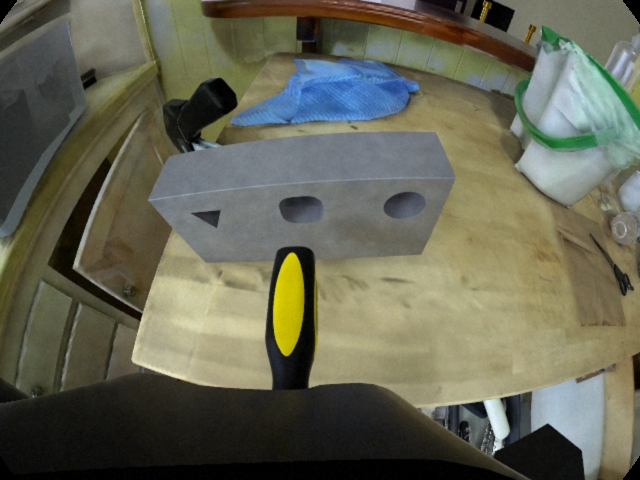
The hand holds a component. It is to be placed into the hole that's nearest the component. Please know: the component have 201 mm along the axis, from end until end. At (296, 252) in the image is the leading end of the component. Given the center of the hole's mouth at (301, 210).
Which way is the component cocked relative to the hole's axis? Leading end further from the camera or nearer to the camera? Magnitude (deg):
0 degrees
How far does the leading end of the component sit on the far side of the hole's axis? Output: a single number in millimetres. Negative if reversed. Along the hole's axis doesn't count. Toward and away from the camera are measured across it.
3
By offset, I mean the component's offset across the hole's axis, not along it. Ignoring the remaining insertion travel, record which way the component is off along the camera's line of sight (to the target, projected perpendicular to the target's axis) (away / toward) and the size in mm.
Away, 3 mm
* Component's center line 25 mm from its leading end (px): (294, 292)
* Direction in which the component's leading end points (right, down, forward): [0.01, -0.86, 0.52]
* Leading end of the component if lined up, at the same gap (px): (299, 250)
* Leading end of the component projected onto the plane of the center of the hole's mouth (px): (298, 213)
